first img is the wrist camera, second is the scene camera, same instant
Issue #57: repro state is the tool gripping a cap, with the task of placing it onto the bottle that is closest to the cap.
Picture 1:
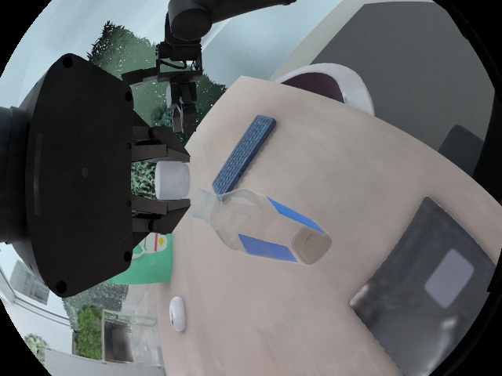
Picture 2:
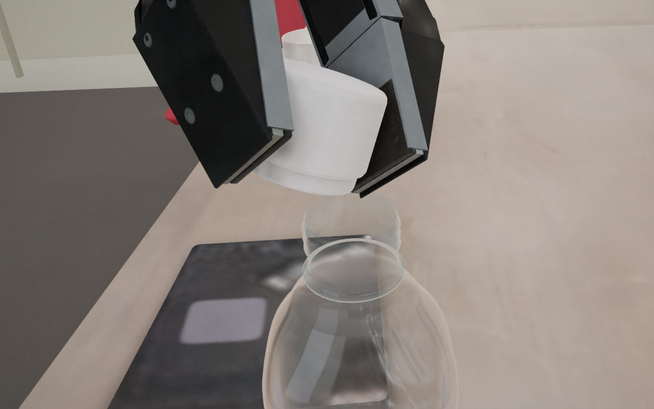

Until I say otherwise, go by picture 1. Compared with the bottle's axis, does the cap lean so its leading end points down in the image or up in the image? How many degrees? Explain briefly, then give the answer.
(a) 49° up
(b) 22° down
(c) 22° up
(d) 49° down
Leading end at (185,180)
20 mm back along its center line: (162,180)
If it were straight, that would be at (164,171)
The difference has a component of 9.3 px down in the image
At about 1.22 px/mm, that's 9.3 / 1.22 = 7.6 mm
Its tail end leans asin(7.6 / 20) = 22° that way, so its leading end points up in the image
Answer: c
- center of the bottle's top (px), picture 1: (197,202)
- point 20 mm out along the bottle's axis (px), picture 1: (177,194)
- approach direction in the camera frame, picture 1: [0.73, 0.37, 0.58]
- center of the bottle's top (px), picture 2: (350,219)
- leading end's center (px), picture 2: (297,171)
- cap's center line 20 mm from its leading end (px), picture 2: (319,93)
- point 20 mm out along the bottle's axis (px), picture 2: (347,152)
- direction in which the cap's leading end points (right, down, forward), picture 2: [-0.28, 0.90, 0.32]
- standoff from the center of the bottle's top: 18.3 mm
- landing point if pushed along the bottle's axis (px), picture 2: (303,234)
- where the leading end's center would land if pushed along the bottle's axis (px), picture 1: (202,188)
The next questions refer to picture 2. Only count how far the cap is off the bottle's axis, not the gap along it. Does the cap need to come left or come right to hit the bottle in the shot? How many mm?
Right, 12.8 mm
